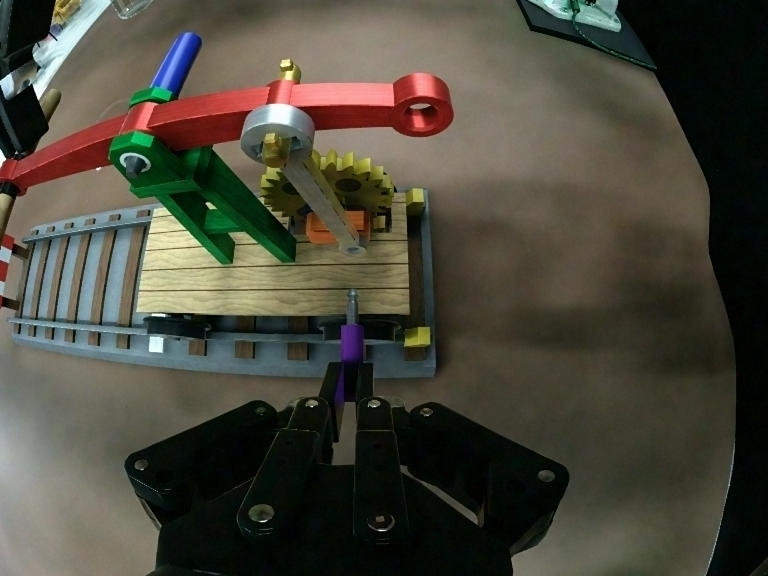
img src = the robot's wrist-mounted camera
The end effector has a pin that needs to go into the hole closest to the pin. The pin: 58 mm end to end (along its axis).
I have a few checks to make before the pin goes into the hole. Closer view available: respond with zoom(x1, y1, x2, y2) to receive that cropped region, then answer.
zoom(280, 230, 420, 370)
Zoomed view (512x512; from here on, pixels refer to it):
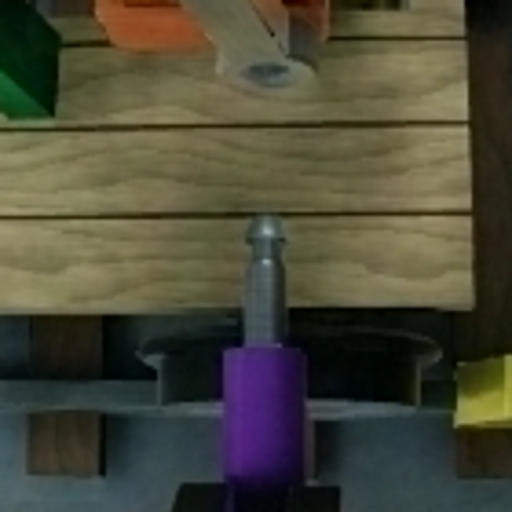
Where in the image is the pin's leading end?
(266, 218)
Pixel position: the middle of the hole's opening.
(267, 73)
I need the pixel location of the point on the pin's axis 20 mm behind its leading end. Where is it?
(265, 355)
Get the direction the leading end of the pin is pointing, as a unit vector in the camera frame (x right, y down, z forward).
[-0.02, -0.95, 0.31]
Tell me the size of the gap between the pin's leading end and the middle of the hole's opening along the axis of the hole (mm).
20.9
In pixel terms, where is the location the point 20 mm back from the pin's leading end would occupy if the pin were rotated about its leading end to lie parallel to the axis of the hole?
(266, 357)
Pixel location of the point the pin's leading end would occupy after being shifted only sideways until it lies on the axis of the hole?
(266, 213)
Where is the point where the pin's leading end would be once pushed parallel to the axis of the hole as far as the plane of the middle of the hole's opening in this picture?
(268, 80)
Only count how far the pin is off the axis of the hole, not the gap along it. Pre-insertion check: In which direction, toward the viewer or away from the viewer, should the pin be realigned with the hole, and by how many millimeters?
Toward the viewer, 3.1 mm
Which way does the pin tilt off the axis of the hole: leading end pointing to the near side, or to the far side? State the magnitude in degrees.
5° to the far side
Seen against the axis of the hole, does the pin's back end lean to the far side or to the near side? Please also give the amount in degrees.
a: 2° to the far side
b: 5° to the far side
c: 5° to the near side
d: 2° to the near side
c
